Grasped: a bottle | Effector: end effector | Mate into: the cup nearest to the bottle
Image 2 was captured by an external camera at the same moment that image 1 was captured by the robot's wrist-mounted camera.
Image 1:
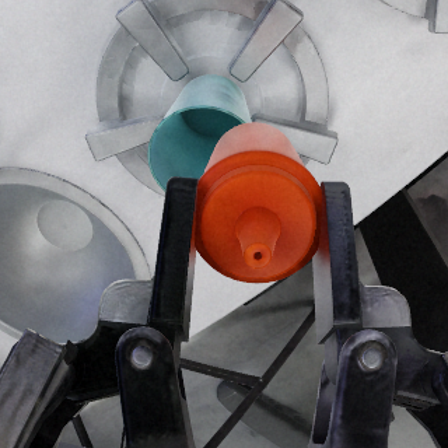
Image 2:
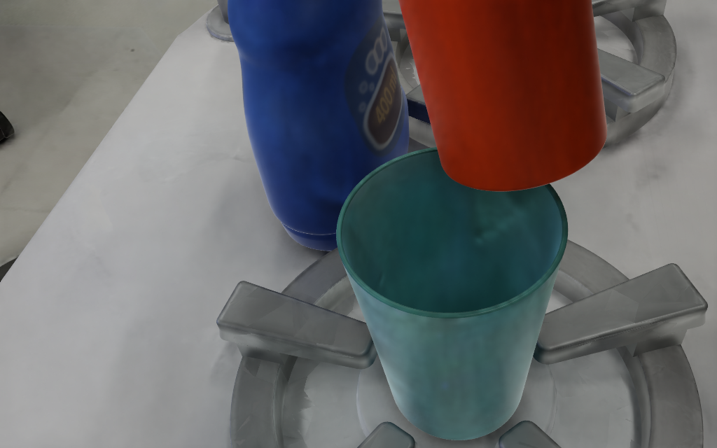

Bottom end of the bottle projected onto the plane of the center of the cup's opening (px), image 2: [520, 173]
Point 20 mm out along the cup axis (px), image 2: [445, 152]
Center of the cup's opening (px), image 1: [204, 159]
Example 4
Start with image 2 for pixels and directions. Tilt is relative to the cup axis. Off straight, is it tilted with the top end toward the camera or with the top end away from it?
Top away
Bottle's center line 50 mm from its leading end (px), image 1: [255, 189]
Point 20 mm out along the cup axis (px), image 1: [200, 180]
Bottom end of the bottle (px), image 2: [521, 147]
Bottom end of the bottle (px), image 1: [254, 164]
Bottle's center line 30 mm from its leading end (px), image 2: [496, 13]
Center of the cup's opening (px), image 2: [449, 222]
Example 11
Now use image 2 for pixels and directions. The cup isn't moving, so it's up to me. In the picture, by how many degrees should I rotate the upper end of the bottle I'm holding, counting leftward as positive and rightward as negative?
-11°
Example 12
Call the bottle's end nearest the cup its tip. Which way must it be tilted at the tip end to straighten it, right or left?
left
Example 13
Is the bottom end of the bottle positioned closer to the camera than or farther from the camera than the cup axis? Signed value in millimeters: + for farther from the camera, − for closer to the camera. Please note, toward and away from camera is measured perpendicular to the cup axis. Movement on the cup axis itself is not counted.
14.8
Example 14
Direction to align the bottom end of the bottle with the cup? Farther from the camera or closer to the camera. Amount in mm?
Closer, 14.8 mm
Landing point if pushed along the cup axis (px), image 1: [253, 156]
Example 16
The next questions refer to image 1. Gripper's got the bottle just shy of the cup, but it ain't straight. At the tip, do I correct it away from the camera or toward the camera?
Toward
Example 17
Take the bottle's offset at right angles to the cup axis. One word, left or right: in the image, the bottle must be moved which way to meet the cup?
left
